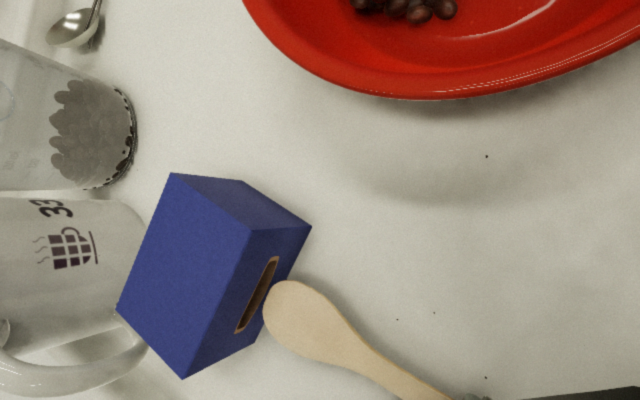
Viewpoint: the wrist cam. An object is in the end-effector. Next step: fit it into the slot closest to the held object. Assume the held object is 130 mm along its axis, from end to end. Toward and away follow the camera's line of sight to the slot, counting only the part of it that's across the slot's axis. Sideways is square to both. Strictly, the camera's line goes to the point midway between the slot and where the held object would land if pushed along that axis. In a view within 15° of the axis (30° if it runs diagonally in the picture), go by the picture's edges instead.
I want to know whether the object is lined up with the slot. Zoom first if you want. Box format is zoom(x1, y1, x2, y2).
zoom(150, 100, 450, 400)
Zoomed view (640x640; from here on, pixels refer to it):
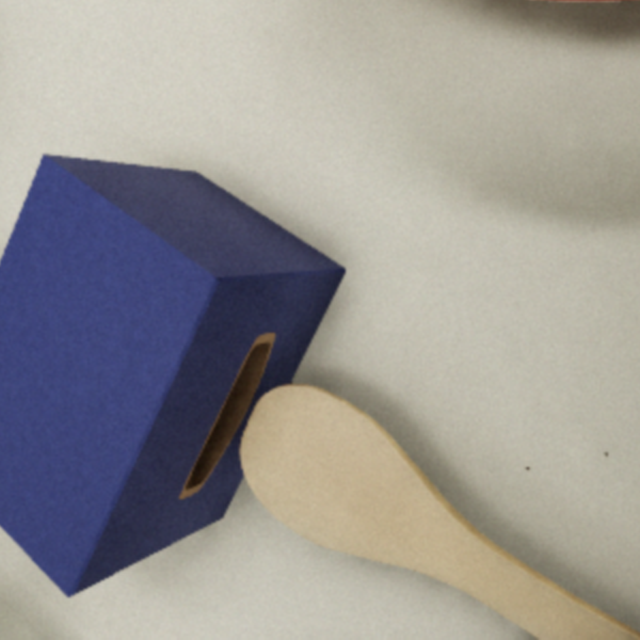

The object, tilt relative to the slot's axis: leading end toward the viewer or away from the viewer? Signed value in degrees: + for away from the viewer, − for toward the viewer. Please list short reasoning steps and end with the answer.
If it were straight, the object would be seen about 68° from end-on
It's seen about 71° from end-on
Its rear end leans 71 - 68 = 3° away from the viewer, so its leading end points toward the viewer
Answer: -3

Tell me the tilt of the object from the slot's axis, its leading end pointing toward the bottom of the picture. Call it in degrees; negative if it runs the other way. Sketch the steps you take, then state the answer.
Leading end at [249, 418]
50 mm back along its center line: [460, 553]
If it were straight, that would be at [446, 575]
The difference has a component of 25.9 px toward the top of the picture
At about 5.57 px/mm, that's 25.9 / 5.57 = 4.6 mm
Its rear end leans asin(4.6 / 50) = 5° that way, so its leading end points toward the bottom of the picture
Answer: 5

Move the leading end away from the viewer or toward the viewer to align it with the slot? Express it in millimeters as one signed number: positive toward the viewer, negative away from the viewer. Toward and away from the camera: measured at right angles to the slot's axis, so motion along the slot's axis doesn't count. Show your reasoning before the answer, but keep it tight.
Leading end at [249, 418], slot at [231, 415]
Gap along the axis ≈ 2.0 mm
Pushed straight in, it lands at [243, 413]
Its miss has a component of 7.8 px away from the viewer
Scale that way ≈ 1.88 px/mm
Offset = 7.8 / 1.88 = 4.1 mm
Answer: 4.1

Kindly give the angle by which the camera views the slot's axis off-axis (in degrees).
67°

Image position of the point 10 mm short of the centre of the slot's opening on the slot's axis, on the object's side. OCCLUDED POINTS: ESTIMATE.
[267, 444]
